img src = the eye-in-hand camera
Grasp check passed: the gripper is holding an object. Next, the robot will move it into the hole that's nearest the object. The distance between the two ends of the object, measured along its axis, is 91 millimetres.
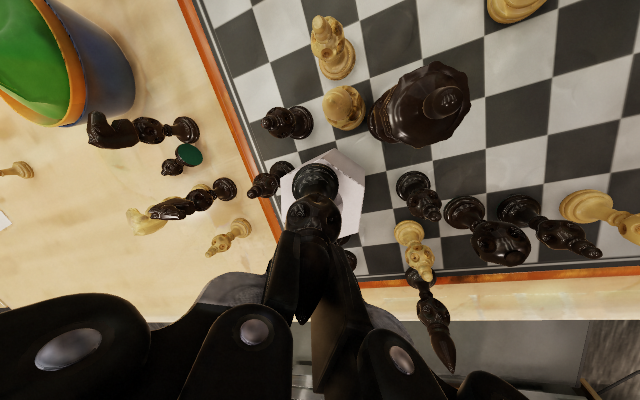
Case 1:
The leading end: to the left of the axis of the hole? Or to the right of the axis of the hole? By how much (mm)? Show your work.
Leading end at (316, 184), hole at (319, 205)
Gap along the axis ≈ 4.9 mm
Pushed straight in, it lands at (317, 182)
Its miss has a component of 1.8 px left
Scale that way ≈ 1.35 px/mm
Offset = 1.8 / 1.35 = 1.3 mm
So: Left, 1.3 mm
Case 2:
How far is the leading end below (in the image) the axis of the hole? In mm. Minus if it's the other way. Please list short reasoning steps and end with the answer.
Leading end at (316, 184), hole at (319, 205)
Gap along the axis ≈ 4.9 mm
Pushed straight in, it lands at (317, 182)
Its miss has a component of 22.9 px toward the top of the picture
Scale that way ≈ 1.3 px/mm
Offset = 22.9 / 1.3 = 17.6 mm
So: -17.6
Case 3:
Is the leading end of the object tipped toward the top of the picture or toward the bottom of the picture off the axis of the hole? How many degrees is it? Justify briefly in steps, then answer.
Leading end at (316, 184)
50 mm back along its center line: (312, 228)
If it were straight, that would be at (289, 217)
The difference has a component of 10.3 px toward the bottom of the picture
At about 1.98 px/mm, that's 10.3 / 1.98 = 5.2 mm
Its rear end leans asin(5.2 / 50) = 6° that way, so its leading end points toward the top of the picture
So: Up, 6°
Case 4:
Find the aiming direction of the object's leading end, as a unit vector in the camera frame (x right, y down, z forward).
[0.01, -0.47, 0.89]
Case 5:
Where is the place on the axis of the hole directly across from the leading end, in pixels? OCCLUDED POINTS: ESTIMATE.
(318, 208)
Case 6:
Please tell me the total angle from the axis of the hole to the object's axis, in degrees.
13°
